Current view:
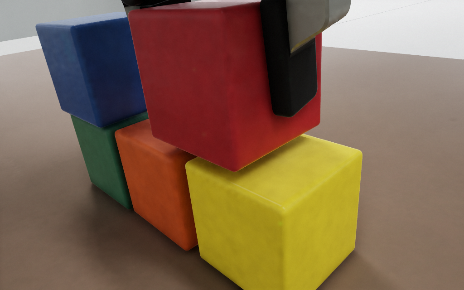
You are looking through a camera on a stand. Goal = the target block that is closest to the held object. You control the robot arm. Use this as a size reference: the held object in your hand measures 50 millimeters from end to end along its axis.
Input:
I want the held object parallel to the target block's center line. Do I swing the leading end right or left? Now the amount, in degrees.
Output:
0.1 deg left

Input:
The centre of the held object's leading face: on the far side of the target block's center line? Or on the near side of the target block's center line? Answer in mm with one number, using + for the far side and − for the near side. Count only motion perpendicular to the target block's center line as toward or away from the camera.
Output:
+11.0

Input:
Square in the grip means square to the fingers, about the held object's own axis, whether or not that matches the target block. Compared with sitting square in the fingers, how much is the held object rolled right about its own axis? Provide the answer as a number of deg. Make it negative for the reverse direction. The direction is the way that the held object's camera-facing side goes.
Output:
-7.5

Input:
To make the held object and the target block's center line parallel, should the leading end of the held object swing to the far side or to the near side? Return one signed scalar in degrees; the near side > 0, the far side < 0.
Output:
-0.5

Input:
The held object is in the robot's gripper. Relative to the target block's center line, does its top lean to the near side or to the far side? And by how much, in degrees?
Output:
0.5 deg to the far side

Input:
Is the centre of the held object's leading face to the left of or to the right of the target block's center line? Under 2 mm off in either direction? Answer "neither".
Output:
Left

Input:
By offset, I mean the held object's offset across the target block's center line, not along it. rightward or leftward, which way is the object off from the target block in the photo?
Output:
leftward

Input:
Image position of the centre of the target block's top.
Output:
(272, 155)

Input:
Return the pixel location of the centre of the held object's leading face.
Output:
(235, 132)

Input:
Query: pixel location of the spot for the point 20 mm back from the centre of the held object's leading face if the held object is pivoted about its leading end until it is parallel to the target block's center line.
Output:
(231, 84)
